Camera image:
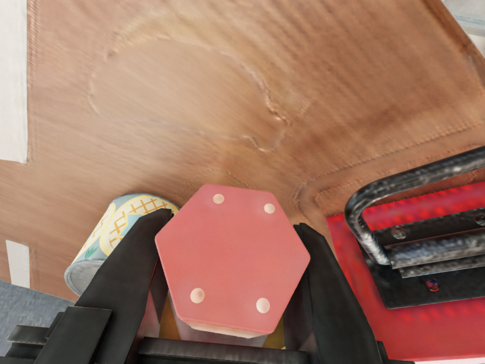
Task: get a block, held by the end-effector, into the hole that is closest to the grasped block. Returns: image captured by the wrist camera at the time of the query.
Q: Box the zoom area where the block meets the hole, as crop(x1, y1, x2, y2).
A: crop(160, 164, 360, 364)
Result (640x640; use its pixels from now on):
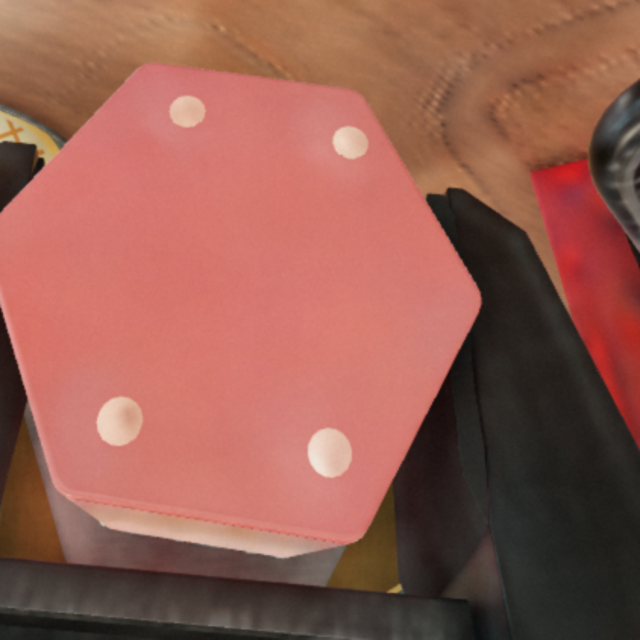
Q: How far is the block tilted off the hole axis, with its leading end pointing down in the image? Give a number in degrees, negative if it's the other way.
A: -2.5
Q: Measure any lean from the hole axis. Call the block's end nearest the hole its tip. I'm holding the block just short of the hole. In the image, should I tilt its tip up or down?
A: Down
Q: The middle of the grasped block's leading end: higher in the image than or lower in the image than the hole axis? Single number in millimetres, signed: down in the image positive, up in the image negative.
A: 0
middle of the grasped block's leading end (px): [217, 370]
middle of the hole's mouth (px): [215, 372]
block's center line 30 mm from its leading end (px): [229, 299]
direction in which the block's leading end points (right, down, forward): [-0.09, 0.55, 0.83]
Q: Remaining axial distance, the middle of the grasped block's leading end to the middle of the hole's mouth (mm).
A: Hard to tell from nearly end-on: about 0 to 10 mm. A look from the side would settle it.
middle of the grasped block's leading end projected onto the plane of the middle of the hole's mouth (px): [215, 376]
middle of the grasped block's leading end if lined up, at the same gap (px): [216, 366]
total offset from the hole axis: 0 mm
